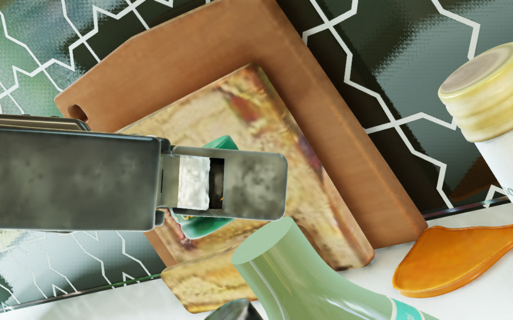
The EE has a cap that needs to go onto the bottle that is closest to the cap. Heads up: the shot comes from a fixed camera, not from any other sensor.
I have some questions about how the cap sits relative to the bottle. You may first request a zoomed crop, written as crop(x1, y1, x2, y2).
crop(140, 120, 340, 320)
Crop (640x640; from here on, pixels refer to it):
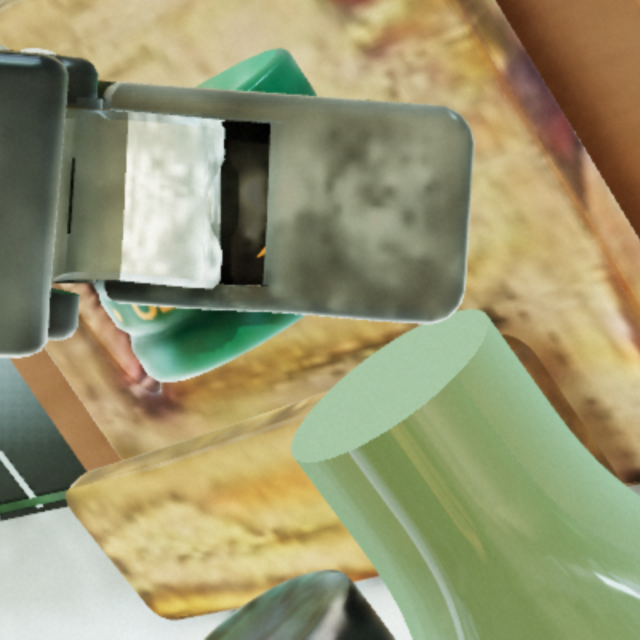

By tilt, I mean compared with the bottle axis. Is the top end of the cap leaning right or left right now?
Right

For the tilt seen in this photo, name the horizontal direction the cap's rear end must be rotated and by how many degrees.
Left, 3°

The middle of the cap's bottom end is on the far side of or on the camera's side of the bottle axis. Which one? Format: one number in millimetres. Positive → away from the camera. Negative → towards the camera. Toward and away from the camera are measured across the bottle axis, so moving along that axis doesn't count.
+8

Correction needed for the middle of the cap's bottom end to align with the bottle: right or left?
right

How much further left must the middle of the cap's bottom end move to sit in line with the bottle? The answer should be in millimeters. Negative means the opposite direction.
-5

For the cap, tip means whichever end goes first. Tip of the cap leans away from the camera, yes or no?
No

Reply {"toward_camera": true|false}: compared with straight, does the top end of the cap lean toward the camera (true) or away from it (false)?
{"toward_camera": false}

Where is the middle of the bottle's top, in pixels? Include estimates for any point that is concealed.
(389, 384)

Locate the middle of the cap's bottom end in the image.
(277, 305)

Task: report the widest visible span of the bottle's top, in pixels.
238

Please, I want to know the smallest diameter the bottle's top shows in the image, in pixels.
71

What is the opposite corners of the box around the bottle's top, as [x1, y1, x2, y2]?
[291, 309, 487, 463]

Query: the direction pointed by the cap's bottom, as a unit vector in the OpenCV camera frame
[0.53, 0.84, 0.14]

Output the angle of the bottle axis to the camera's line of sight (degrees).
73

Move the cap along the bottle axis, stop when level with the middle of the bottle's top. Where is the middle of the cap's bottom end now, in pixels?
(341, 392)

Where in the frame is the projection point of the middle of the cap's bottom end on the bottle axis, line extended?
(324, 295)
